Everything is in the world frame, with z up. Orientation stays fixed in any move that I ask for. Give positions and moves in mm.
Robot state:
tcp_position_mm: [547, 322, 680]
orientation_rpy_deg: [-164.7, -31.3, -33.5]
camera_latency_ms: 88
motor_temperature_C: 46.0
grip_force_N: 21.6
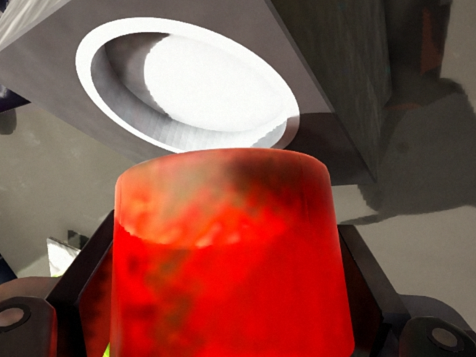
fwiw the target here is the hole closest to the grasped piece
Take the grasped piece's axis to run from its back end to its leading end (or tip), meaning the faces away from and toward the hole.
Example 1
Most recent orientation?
[-164.7, -31.3, -33.5]
